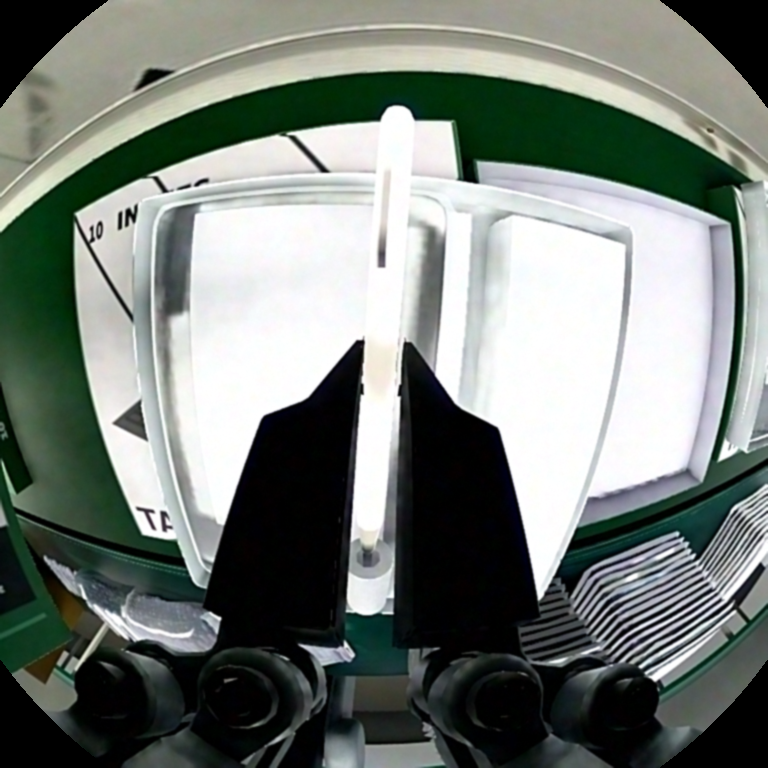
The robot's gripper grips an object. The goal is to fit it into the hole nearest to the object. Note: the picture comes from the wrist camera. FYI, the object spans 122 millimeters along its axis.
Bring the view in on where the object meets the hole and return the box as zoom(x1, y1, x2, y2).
zoom(270, 430, 450, 610)
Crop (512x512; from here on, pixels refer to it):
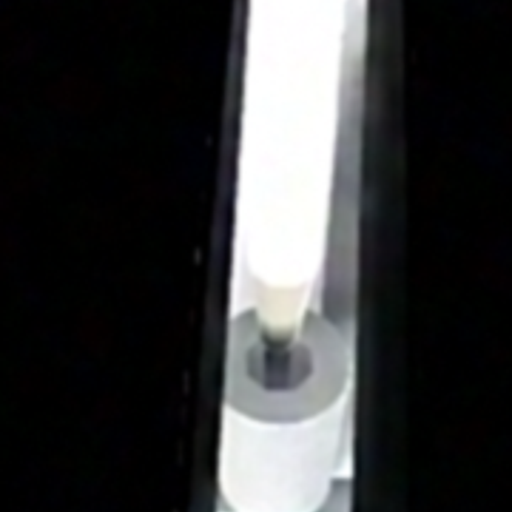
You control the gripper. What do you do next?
Swing the object's back end 15° toward the viewer, pivoting on its leading end. Move the object 8.9 mm away from the viewer. Then push it straight in.
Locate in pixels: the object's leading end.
[277, 345]
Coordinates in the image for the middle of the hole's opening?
[279, 362]
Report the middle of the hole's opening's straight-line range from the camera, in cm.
13.2 cm
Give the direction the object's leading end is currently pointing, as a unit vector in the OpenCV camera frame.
[-0.07, 0.95, 0.32]
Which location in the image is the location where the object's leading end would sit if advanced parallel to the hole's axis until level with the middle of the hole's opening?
[275, 419]
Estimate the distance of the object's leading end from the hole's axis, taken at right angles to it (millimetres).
8.9 mm
